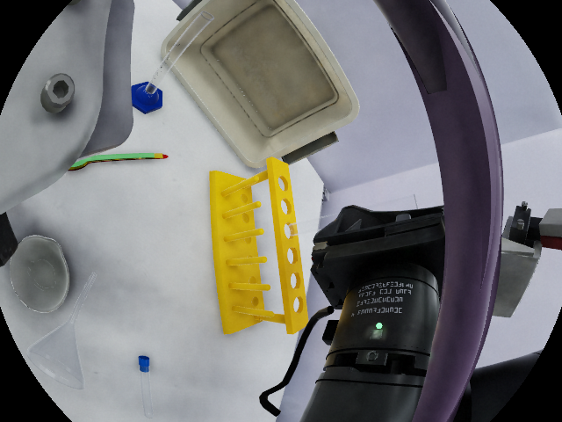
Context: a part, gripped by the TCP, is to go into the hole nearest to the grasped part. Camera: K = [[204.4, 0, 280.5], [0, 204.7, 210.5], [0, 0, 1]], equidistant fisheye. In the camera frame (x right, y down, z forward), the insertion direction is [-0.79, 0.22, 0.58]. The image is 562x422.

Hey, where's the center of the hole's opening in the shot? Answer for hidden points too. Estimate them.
x=289, y=230
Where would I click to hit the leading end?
x=287, y=230
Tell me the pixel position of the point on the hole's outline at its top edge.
x=288, y=222
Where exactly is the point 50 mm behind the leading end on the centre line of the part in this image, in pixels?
x=323, y=223
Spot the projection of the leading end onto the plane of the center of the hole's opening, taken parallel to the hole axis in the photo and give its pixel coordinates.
x=285, y=231
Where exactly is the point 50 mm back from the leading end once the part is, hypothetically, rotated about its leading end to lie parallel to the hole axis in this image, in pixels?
x=324, y=222
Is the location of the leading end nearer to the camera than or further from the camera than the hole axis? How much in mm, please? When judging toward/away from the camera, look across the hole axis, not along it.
Can't tell exactly from this view: somewhere between 12.0 mm nearer and 2.0 mm nearer. A closer look or another angle would help.
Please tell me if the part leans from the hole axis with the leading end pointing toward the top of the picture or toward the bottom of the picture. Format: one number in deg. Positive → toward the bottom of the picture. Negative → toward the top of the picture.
0
